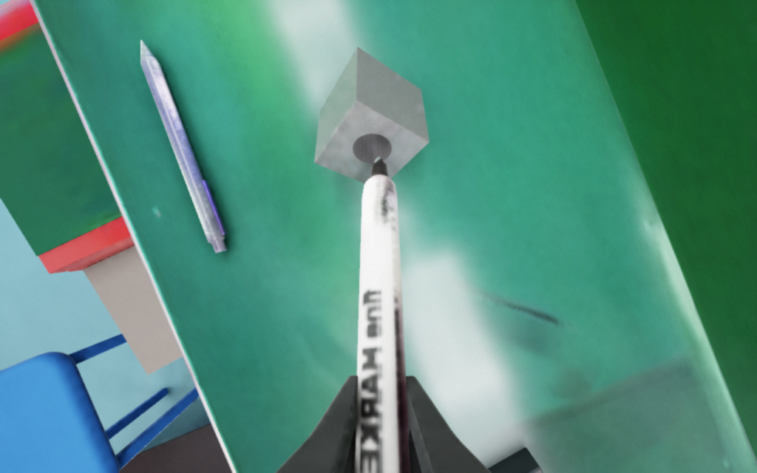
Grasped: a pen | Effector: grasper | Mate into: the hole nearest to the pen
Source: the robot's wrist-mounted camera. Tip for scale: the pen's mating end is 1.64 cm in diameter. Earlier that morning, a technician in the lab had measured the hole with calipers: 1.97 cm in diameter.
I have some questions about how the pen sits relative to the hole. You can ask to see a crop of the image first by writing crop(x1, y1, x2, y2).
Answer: crop(250, 70, 440, 260)
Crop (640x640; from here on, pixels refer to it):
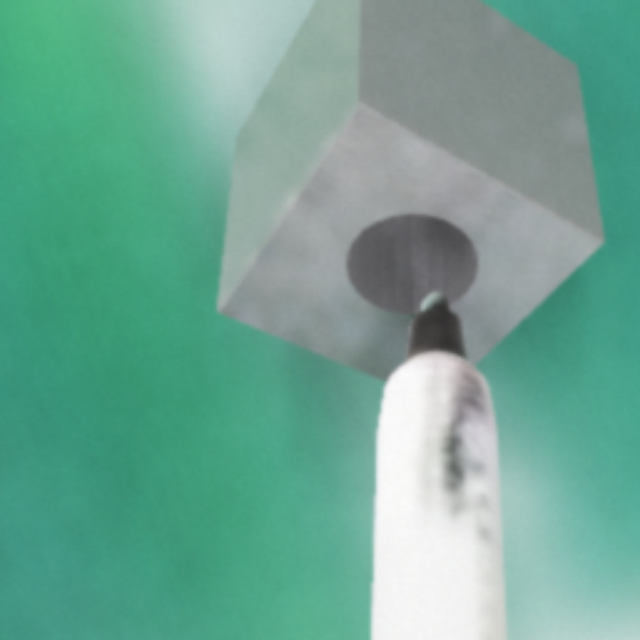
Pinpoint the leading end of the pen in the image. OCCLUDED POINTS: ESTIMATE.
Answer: (436, 295)
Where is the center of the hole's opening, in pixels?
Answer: (412, 266)
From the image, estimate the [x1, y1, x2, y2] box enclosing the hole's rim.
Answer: [345, 213, 478, 314]
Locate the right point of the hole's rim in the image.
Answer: (478, 265)
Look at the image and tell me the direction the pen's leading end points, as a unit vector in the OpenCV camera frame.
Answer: [-0.01, -0.86, 0.51]
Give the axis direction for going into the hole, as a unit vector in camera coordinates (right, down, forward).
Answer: [-0.02, -0.87, 0.50]
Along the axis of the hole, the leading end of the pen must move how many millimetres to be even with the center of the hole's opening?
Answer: 2.5 mm
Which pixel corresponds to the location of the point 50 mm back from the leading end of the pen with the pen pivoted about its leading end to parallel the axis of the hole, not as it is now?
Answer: (446, 587)
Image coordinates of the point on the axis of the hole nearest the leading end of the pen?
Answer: (412, 279)
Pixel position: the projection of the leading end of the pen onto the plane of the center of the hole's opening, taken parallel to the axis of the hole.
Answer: (435, 283)
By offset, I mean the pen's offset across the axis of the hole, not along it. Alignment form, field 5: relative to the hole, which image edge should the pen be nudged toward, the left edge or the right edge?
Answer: Left edge
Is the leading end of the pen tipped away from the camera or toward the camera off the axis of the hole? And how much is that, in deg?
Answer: Away, 0.9°
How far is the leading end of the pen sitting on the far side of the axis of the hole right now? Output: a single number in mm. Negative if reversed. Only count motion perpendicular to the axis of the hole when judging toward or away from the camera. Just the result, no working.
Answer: 3.5
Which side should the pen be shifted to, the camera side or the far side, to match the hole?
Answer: The camera side, 3.5 mm.
